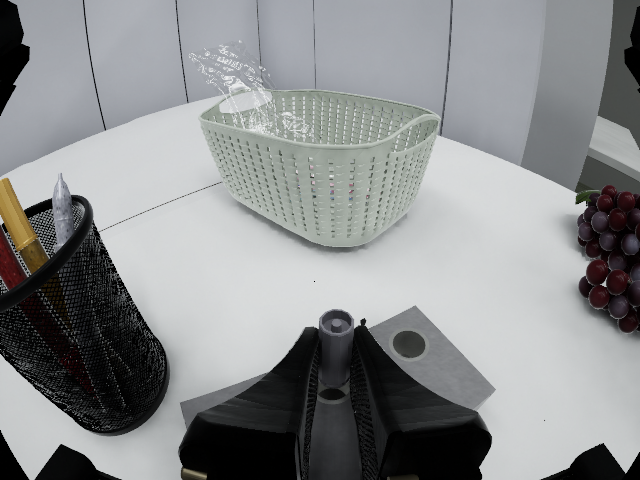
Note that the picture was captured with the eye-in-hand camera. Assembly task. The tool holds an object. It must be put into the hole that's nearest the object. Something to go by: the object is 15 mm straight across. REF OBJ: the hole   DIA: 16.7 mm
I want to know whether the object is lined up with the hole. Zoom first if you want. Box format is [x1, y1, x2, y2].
[260, 290, 390, 420]
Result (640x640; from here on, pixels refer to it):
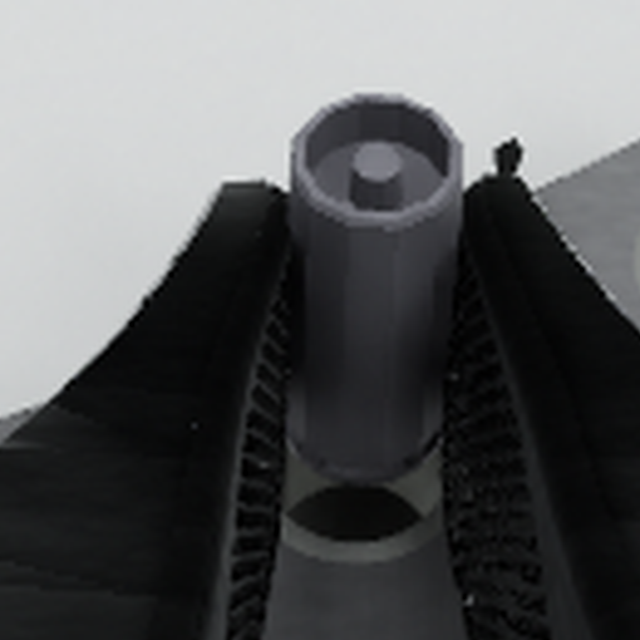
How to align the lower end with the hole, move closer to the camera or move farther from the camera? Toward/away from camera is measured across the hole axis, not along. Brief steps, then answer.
Lower end at [363, 413], hole at [356, 460]
Gap along the axis ≈ 5.0 mm
Pushed straight in, it lands at [362, 439]
Its miss has a component of 22.0 px farther from the camera
Scale that way ≈ 9.53 px/mm
Offset = 22.0 / 9.53 = 2.3 mm
So: closer
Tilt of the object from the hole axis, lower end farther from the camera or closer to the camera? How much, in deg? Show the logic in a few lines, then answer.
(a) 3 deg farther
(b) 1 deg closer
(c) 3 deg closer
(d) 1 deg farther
If it were straight, the object would be seen about 29° from end-on
It's seen about 30° from end-on
Its top leans 30 - 29 = 1° farther from the camera, so its lower end points closer to the camera
So: b
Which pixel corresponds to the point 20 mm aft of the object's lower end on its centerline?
[370, 286]
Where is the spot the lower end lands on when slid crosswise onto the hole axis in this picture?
[356, 435]
